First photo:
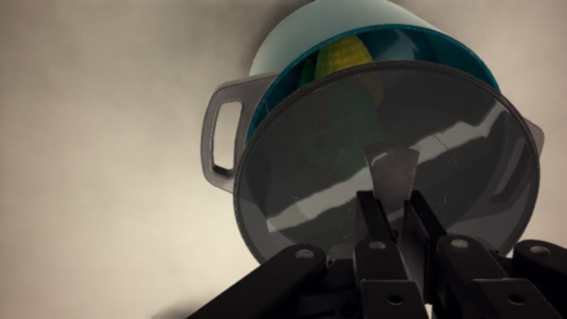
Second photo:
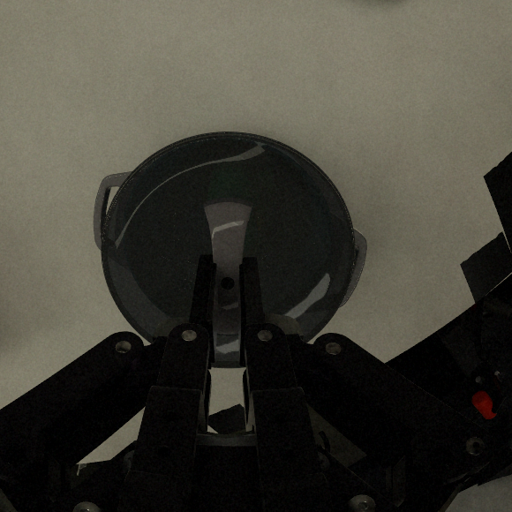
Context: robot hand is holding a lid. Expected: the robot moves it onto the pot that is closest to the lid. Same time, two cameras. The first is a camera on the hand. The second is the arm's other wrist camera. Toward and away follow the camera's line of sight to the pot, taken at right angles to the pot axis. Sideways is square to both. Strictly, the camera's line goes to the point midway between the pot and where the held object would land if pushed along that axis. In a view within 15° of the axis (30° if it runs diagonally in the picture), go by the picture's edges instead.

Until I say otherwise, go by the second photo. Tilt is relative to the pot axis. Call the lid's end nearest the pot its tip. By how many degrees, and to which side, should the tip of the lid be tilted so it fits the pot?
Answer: 5° to the right

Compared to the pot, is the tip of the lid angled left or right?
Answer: Left.

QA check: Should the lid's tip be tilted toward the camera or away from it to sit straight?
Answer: The tip should be tilted 3° toward the camera.

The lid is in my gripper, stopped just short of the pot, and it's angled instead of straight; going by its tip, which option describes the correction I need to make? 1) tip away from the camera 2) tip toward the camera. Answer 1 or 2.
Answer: 2

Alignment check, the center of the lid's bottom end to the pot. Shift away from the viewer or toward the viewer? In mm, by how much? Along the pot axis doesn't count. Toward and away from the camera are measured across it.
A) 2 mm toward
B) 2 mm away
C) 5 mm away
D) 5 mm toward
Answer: C

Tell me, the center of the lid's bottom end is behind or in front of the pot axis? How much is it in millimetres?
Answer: 5 mm in front
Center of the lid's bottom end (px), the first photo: [381, 201]
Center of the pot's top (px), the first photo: [377, 157]
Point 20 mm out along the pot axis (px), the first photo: [390, 182]
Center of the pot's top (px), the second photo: [224, 247]
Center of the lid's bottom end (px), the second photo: [228, 263]
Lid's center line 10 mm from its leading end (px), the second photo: [227, 273]
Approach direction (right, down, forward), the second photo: [0.10, -0.16, 0.98]
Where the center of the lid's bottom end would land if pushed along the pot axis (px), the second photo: [234, 241]
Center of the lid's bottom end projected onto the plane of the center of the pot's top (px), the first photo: [365, 165]

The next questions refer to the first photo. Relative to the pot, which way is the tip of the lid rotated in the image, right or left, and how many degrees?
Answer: Right, 6 degrees

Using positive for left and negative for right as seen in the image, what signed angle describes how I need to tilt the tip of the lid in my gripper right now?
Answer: 6°

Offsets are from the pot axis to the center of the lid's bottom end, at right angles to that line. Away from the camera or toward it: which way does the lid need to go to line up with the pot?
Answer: toward

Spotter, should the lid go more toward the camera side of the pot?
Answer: Yes
